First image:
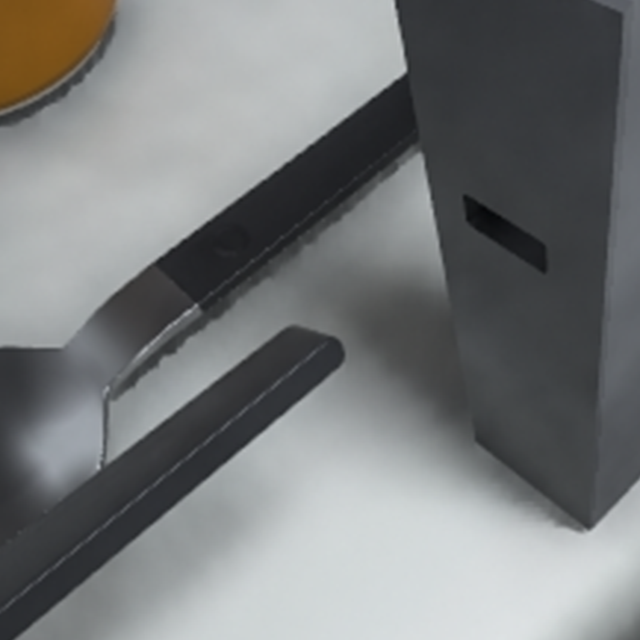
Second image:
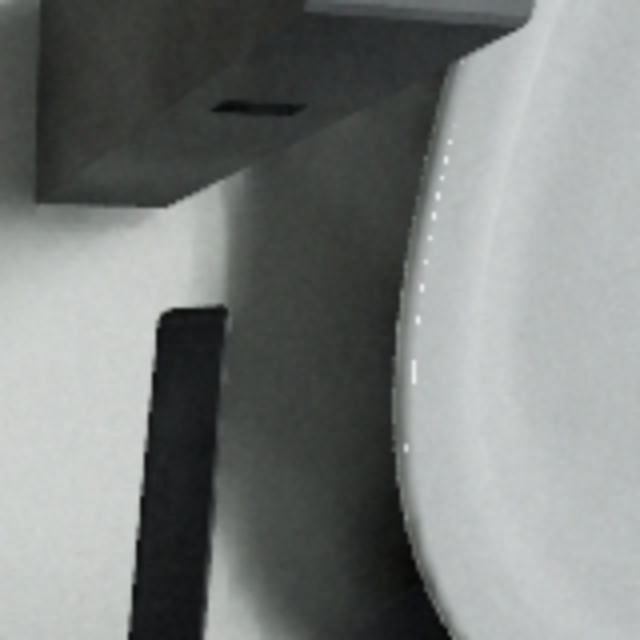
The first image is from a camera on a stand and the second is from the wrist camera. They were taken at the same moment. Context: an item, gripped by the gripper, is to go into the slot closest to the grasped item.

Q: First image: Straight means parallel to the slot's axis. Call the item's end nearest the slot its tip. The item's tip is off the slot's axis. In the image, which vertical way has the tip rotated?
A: Down

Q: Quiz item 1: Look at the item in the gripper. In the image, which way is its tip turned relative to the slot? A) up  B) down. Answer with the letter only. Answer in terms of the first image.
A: B

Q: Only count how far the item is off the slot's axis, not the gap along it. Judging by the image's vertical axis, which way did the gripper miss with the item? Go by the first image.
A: Up

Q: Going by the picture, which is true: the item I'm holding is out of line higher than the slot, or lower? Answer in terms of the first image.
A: higher

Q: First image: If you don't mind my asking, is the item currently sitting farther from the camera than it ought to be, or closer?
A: farther

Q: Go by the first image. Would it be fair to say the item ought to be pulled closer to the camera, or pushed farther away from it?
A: pulled

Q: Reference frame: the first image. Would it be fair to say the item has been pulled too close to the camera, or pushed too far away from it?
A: pushed

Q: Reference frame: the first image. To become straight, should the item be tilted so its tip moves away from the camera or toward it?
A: It should be tilted so its tip moves toward the camera.
